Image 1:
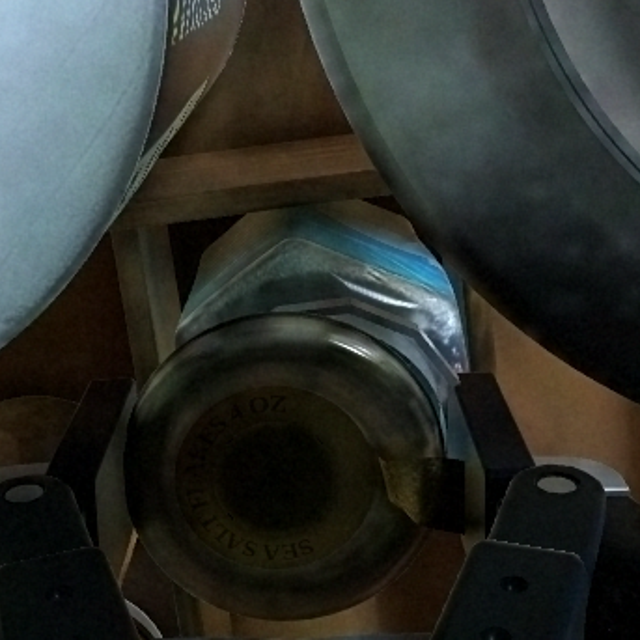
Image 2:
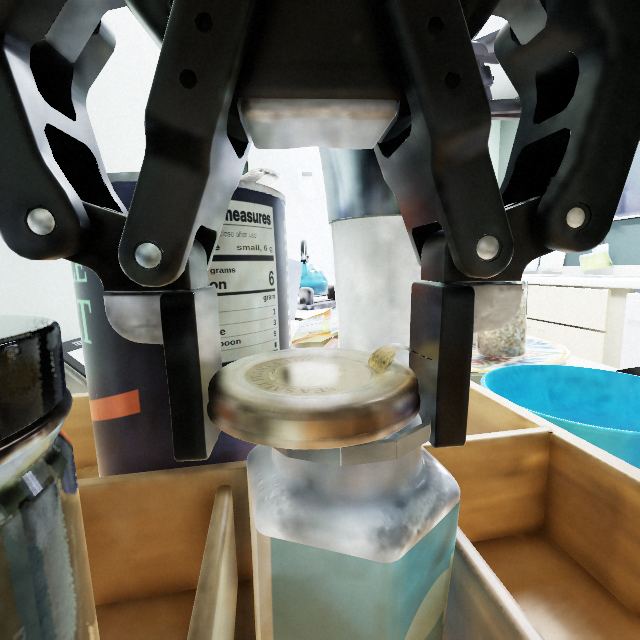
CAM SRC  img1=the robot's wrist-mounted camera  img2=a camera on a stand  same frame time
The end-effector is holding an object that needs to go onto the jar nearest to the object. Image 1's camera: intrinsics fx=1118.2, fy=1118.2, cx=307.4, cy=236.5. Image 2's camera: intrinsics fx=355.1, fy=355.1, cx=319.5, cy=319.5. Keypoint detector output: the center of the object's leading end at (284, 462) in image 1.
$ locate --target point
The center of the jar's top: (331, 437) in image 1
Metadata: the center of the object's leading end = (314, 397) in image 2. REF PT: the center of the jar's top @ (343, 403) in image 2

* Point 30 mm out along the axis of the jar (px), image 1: (336, 532)
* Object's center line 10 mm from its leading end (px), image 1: (283, 492)
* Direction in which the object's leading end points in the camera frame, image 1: [-0.01, -0.25, 0.97]
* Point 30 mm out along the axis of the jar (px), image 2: (341, 285)
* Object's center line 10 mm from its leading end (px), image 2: (313, 357)
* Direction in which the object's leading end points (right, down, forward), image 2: [0.02, 0.99, 0.16]
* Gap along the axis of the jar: 3.0 mm
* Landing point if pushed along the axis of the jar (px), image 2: (314, 409)
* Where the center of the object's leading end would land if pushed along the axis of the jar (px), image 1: (284, 453)
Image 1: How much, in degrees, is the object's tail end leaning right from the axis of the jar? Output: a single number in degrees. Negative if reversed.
0.4
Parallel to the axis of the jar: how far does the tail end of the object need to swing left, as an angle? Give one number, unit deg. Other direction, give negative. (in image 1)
0.4
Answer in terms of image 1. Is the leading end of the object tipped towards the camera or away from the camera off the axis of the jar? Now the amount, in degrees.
Towards, 0.5 degrees
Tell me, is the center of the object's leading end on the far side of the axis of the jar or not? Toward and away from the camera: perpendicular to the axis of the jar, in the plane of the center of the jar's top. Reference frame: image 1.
Yes
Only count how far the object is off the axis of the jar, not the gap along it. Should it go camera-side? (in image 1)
Yes.
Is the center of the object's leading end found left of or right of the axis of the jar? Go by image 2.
Left
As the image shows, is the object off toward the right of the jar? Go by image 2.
No
